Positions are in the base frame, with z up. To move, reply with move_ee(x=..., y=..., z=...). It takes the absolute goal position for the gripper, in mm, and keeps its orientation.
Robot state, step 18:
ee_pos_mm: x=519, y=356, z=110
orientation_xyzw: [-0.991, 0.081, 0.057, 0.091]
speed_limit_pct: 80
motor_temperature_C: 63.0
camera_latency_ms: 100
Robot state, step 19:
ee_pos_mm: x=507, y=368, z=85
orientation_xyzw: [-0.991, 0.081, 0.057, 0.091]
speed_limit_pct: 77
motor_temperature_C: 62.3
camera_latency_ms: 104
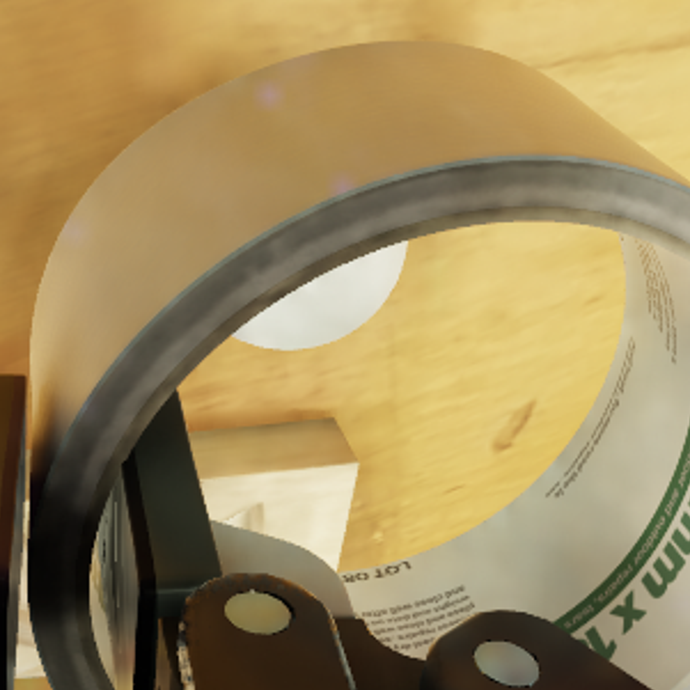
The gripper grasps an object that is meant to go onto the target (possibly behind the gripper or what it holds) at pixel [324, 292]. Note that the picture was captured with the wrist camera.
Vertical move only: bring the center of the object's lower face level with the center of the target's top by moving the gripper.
move_ee(x=507, y=368, z=64)
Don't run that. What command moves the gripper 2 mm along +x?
move_ee(x=509, y=368, z=85)
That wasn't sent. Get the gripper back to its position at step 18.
move_ee(x=519, y=356, z=110)
